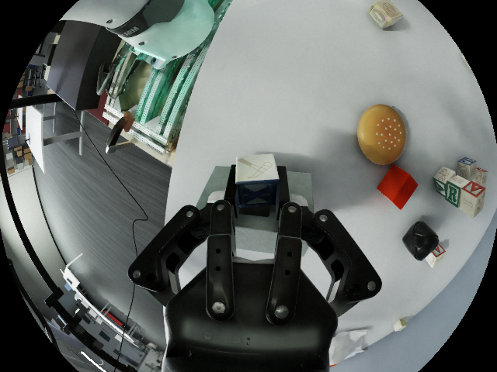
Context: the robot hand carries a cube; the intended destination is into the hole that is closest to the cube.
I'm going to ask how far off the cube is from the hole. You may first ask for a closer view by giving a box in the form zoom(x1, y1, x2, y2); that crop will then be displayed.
zoom(190, 140, 290, 240)
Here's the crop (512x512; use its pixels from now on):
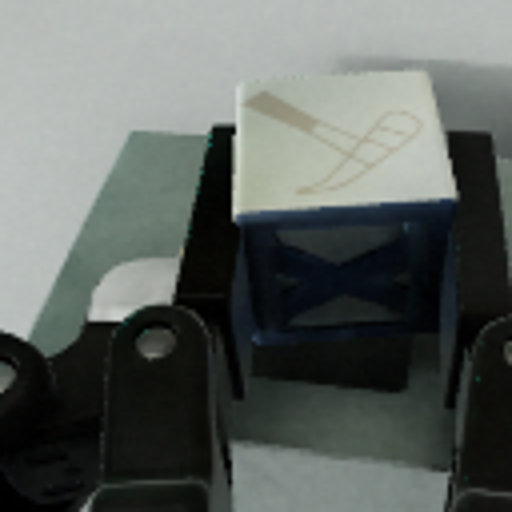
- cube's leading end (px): (344, 269)
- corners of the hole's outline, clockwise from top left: (248, 223), (427, 240), (405, 395), (200, 370)
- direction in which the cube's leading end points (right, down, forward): [0.05, 0.69, 0.72]
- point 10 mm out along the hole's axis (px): (317, 261)
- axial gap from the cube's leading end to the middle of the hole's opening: 1.9 mm
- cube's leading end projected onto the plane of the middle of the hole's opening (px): (344, 277)
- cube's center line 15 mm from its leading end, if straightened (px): (341, 204)

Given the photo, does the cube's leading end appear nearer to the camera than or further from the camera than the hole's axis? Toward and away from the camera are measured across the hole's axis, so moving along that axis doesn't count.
further

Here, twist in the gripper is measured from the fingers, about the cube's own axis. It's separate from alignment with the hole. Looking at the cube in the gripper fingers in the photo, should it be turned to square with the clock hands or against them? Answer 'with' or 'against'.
with

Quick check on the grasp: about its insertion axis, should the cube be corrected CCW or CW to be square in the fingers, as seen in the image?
CW

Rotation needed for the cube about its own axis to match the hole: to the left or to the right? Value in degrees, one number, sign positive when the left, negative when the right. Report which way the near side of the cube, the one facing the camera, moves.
13

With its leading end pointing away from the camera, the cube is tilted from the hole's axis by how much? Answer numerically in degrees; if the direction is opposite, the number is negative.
0
